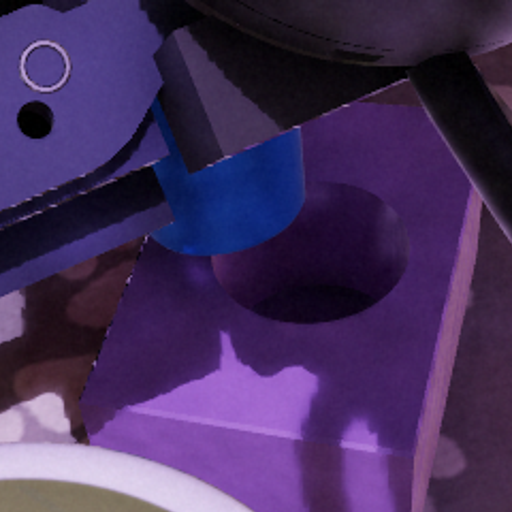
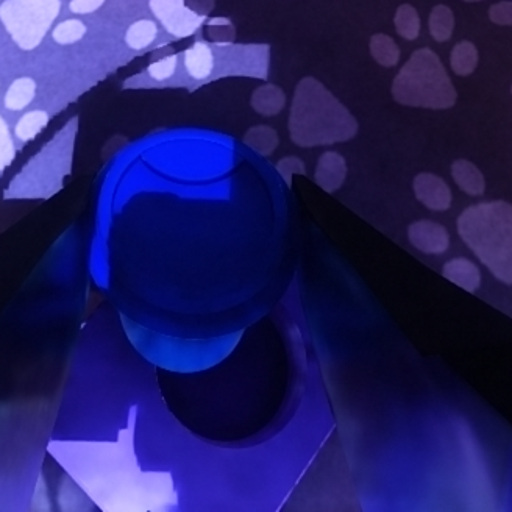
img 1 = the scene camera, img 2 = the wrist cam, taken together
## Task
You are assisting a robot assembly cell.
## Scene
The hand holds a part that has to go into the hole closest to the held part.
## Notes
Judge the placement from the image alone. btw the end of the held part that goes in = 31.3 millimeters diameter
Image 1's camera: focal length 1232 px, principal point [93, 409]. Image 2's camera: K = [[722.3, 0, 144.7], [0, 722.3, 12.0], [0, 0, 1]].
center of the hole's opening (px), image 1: [309, 249]
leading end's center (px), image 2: [182, 307]
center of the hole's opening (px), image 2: [230, 359]
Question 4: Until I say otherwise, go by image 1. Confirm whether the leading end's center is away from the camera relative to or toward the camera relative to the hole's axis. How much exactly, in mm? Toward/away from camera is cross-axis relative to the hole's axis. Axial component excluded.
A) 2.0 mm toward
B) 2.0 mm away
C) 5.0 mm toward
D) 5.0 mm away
D
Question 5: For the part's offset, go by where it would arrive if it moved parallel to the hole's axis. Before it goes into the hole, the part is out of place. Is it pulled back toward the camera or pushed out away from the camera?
Pushed out
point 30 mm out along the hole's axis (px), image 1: [301, 109]
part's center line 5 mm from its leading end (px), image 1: [221, 189]
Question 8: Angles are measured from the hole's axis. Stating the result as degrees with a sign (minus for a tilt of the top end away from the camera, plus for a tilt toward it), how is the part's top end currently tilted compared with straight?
-15°
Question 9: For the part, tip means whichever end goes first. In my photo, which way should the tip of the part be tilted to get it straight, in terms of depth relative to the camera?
Away from the camera
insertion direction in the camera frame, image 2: [0.02, 0.47, 0.88]
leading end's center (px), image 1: [226, 214]
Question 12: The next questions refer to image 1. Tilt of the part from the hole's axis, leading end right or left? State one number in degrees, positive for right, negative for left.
+5
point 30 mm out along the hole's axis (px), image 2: [243, 352]
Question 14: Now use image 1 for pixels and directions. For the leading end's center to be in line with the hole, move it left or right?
right
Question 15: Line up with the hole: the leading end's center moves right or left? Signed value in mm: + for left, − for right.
-13.2
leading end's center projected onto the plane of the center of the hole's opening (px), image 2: [182, 310]
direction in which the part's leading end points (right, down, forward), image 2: [0.00, 0.68, 0.73]
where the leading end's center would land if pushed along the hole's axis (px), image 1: [229, 236]
